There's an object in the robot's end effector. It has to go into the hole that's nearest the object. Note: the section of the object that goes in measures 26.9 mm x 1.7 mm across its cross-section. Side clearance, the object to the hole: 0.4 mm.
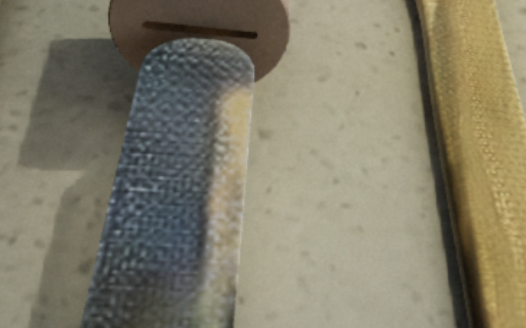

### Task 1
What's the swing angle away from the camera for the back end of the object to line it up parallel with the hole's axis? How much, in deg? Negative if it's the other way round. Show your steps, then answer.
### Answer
If it were straight, the object would be seen about 40° from end-on
It's seen about 43° from end-on
Its back end leans 43 - 40 = 3° farther from the camera, so its leading end points closer to the camera
Answer: -3
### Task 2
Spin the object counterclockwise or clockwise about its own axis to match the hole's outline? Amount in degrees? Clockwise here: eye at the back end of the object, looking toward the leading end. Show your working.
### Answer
Across its leading end, its midline runs from [169, 38] to [231, 40]
Matched to the hole, that would run from [169, 35] to [231, 43]
So it's rolled about 6° counterclockwise
Answer: 6 deg clockwise
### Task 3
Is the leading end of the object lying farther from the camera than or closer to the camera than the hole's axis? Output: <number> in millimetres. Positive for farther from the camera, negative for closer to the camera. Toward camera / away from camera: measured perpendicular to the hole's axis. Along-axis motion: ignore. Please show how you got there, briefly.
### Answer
Leading end at [200, 39], hole at [200, 30]
Gap along the axis ≈ 3.3 mm
Pushed straight in, it lands at [201, 30]
Its miss has a component of 0.2 px farther from the camera
Scale that way ≈ 3.24 px/mm
Offset = 0.2 / 3.24 = 0.1 mm
Answer: 0.1
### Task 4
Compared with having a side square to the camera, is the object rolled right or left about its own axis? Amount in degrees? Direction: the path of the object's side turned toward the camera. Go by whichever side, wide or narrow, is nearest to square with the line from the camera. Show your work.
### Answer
Across its leading end, its midline runs from [169, 38] to [231, 40]
Square to the camera, that would run from [169, 35] to [231, 44]
So it's rolled about 8° left
Answer: 8 deg left
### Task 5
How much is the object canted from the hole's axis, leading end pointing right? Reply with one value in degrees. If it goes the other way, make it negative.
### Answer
1
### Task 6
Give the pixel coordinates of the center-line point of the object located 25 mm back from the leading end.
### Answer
[191, 117]
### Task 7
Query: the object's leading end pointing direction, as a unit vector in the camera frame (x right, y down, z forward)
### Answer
[-0.01, -0.78, 0.62]
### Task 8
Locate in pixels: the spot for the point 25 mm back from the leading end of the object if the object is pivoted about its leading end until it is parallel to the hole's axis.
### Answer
[194, 114]
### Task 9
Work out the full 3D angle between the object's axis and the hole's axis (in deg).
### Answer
3
